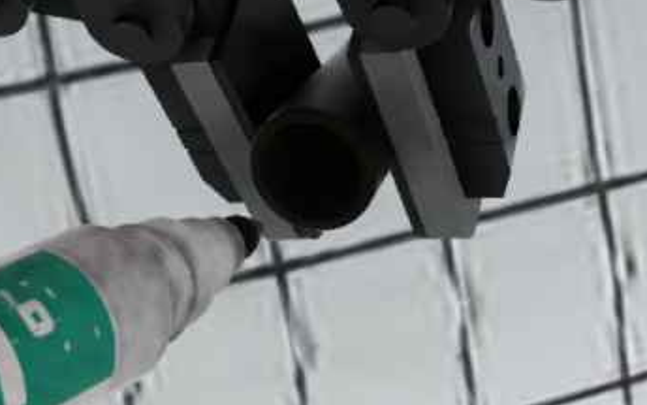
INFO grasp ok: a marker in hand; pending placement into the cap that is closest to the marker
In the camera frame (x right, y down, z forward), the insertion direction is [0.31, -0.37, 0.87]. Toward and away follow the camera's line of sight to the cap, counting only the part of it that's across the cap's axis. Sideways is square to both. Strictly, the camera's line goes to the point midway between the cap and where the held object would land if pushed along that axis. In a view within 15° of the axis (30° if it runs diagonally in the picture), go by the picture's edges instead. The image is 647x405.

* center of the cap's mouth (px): [310, 172]
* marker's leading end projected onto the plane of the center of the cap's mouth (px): [315, 155]
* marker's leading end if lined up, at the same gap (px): [254, 245]
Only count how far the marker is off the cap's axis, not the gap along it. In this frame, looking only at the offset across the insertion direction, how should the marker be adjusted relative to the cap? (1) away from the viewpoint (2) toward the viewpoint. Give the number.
1
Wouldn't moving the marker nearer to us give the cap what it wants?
No
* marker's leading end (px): [258, 226]
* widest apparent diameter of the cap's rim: 108 px
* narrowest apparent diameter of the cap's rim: 92 px
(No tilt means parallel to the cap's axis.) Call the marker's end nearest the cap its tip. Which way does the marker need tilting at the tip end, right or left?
Left
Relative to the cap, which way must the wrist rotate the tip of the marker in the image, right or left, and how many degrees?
Left, 14 degrees
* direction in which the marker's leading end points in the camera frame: [0.49, -0.19, 0.85]
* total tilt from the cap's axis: 14°
